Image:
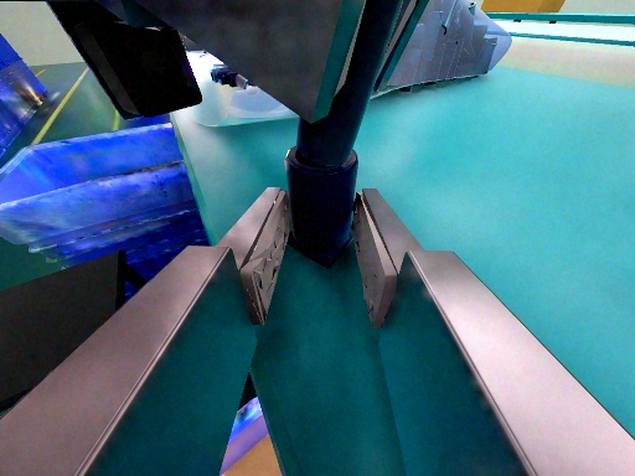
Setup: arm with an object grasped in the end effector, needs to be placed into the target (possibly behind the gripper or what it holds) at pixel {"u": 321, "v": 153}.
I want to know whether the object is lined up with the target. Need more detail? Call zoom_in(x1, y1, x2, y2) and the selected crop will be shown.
zoom_in(270, 50, 440, 220)
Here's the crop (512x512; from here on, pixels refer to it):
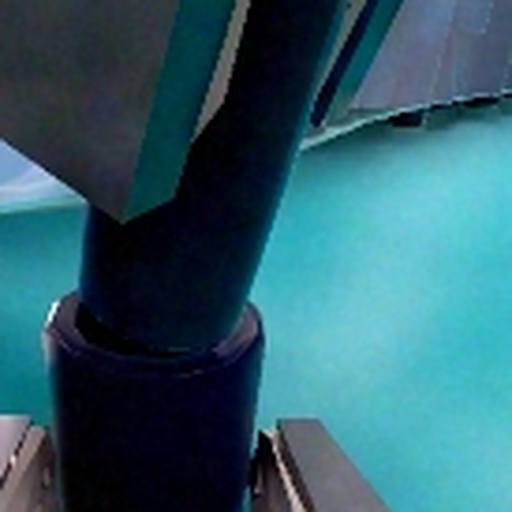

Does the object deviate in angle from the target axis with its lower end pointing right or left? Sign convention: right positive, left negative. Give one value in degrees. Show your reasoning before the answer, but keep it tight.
Lower end at x=160, y=302
10 mm back along its center line: x=191, y=160
If it were straight, that would be at x=162, y=150
The difference has a component of 28.1 px right
At about 15.67 px/mm, that's 28.1 / 15.67 = 1.8 mm
Its back end leans asin(1.8 / 10) = 10° that way, so its lower end points left
=> -10

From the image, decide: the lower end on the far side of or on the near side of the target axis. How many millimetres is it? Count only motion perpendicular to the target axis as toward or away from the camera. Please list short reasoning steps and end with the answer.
Lower end at x=160, y=302, target at x=154, y=314
Gap along the axis ≈ 3.3 mm
Pushed straight in, it lands at x=159, y=342
Its miss has a component of 28.5 px to the near side
Scale that way ≈ 5.96 px/mm
Offset = 28.5 / 5.96 = 4.8 mm
=> Near side, 4.8 mm

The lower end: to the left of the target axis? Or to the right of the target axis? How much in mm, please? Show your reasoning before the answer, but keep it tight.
Lower end at x=160, y=302, target at x=154, y=314
Gap along the axis ≈ 3.3 mm
Pushed straight in, it lands at x=159, y=342
Its miss has a component of 4.8 px right
Scale that way ≈ 12.09 px/mm
Offset = 4.8 / 12.09 = 0.4 mm
=> Right, 0.4 mm

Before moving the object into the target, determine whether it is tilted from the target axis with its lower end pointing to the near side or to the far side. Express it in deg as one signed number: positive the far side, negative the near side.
7
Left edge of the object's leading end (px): x=77, y=288
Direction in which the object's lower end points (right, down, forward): [-0.17, 0.56, 0.81]
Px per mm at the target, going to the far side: 5.6
